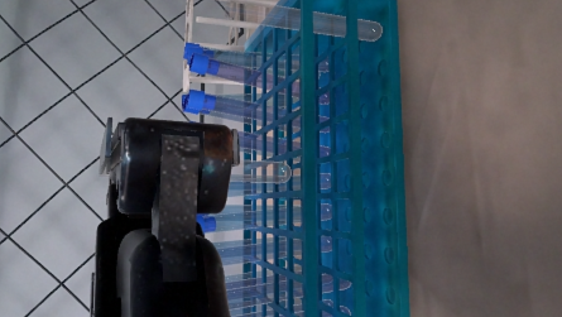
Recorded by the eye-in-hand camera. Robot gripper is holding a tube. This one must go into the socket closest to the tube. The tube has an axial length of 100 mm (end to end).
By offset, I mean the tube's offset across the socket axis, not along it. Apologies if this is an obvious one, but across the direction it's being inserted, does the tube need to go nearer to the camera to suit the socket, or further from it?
further

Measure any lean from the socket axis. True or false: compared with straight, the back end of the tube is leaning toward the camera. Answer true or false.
true

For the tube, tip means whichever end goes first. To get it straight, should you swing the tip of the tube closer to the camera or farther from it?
closer
